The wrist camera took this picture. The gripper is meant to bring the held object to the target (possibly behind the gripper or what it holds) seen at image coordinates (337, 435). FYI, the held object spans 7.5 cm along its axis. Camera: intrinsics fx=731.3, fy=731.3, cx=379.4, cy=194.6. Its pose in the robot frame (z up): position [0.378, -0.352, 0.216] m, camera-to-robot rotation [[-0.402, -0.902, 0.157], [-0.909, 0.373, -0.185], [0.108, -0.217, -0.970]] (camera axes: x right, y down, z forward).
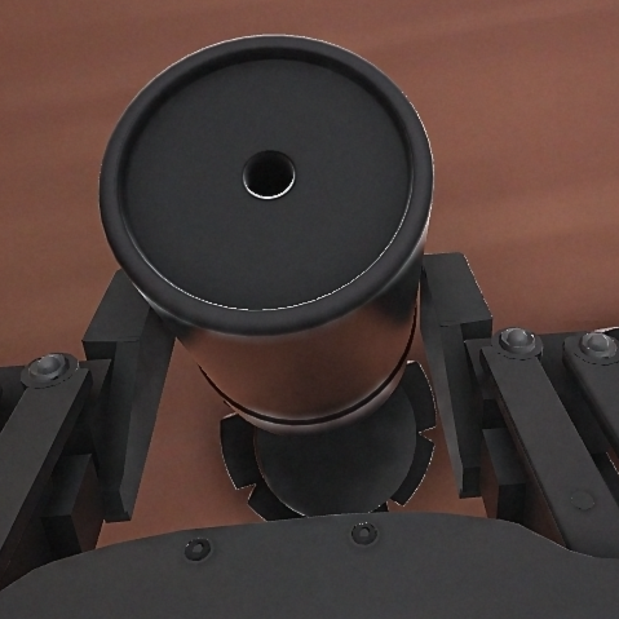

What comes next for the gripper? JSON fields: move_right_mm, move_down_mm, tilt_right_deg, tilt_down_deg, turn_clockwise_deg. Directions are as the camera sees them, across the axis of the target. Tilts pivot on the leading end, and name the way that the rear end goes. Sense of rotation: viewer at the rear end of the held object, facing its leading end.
{"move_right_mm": 6.7, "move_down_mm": 21.9, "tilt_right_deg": 5, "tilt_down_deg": 13, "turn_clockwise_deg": 0}
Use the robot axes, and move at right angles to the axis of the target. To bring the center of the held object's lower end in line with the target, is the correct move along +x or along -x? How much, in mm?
-x, 22.7 mm
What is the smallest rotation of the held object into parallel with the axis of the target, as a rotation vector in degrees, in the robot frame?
[-1, -14, 0]
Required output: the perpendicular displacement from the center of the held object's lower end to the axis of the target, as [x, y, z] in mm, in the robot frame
[-22.7, 2.7, 0.0]
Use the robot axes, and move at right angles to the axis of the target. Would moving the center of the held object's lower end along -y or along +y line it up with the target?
+y
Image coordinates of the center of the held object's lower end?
[309, 331]
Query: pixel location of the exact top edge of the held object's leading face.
[312, 236]
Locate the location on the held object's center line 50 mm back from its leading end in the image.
[286, 244]
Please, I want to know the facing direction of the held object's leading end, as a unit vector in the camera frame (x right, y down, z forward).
[-0.02, 0.43, 0.90]
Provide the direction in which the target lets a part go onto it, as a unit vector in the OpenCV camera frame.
[-0.11, 0.22, 0.97]
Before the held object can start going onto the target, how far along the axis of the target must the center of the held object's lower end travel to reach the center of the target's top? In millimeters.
Hard to tell when looking along the axis: roughly 0 to 16 mm. A look from the side would help.
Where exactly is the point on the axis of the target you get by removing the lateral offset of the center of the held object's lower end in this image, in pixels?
[339, 440]
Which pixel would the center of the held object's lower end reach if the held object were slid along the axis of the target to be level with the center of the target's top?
[308, 333]
